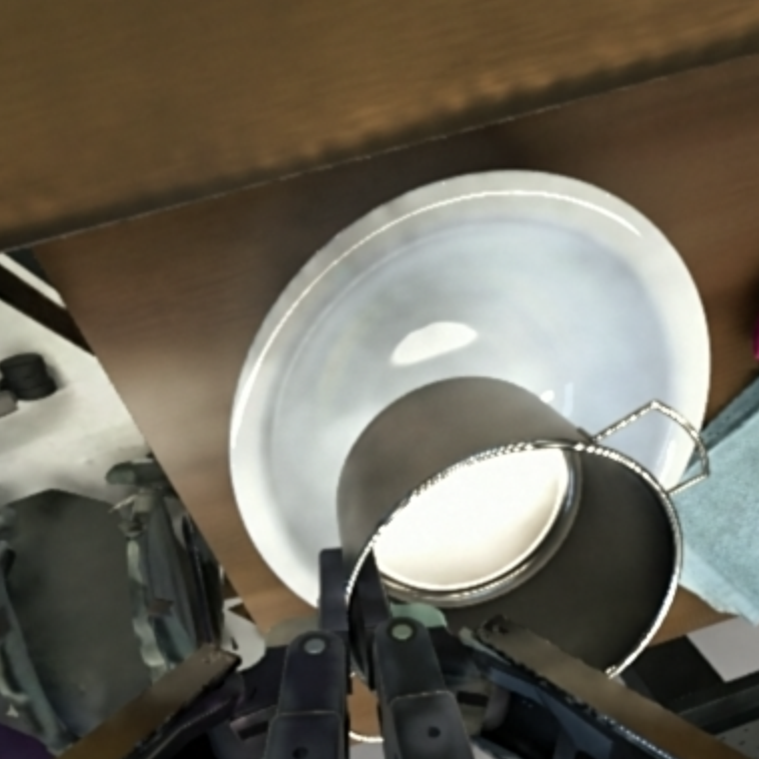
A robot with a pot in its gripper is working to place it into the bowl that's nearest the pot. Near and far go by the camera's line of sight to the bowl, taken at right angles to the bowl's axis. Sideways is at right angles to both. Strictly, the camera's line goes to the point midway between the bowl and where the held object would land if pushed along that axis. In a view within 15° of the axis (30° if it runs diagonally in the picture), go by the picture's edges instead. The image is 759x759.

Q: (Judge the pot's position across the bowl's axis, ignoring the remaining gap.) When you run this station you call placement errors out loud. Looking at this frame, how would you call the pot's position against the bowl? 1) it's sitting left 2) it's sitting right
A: 1
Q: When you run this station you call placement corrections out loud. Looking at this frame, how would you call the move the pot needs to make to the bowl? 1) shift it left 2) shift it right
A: 2
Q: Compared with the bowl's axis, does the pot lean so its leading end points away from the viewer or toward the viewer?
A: Away
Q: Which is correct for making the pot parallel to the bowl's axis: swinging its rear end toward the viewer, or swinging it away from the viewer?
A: Away
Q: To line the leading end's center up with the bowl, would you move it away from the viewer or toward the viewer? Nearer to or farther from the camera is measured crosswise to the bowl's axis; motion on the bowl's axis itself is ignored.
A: Away
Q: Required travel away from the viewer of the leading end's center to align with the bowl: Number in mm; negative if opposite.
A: 20
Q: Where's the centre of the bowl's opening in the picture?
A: (486, 466)
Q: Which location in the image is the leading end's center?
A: (459, 500)
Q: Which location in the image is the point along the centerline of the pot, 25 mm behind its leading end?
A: (477, 534)
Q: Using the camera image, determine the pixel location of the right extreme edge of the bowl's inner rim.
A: (690, 339)
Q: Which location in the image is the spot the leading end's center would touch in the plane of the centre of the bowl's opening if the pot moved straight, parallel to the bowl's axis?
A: (433, 452)
